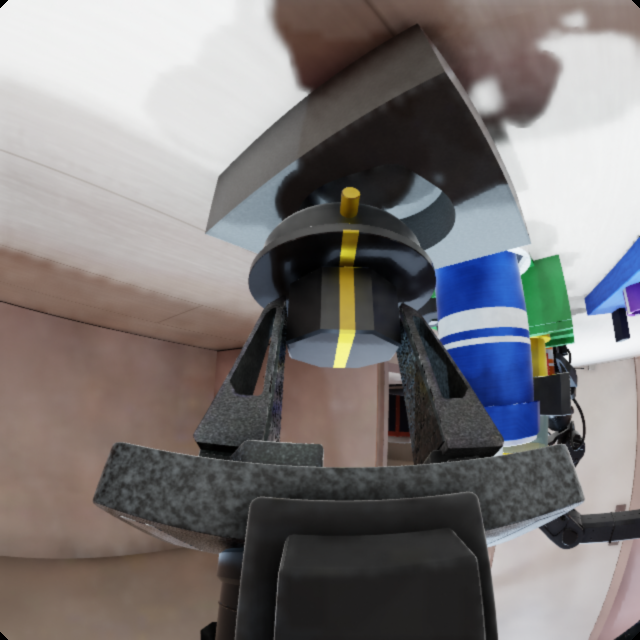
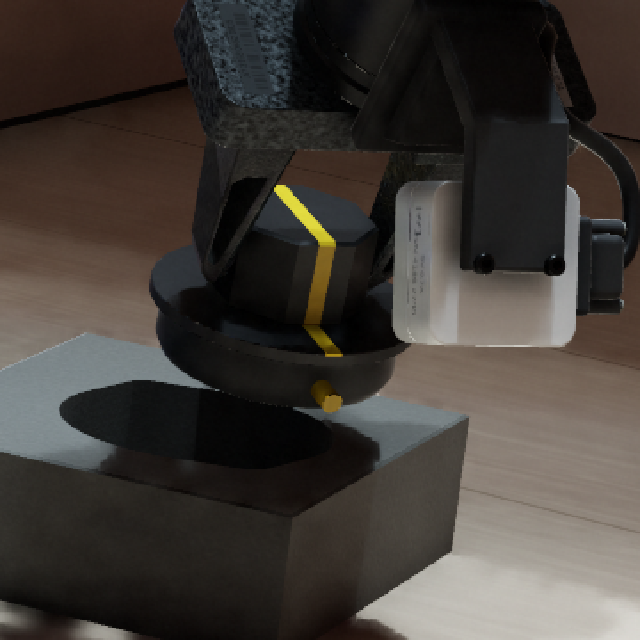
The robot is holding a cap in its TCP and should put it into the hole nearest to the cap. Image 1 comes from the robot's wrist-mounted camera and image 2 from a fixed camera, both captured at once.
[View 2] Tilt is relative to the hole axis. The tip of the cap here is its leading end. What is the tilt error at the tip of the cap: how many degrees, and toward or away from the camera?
9° away from the camera
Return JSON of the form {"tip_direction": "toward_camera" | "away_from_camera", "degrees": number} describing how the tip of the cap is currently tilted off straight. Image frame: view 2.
{"tip_direction": "away_from_camera", "degrees": 9}
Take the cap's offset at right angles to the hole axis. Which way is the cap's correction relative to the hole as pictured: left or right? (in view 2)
Left
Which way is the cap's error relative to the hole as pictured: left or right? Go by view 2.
Right
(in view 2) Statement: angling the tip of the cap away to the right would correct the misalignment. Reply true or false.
true
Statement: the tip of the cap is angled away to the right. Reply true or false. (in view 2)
false
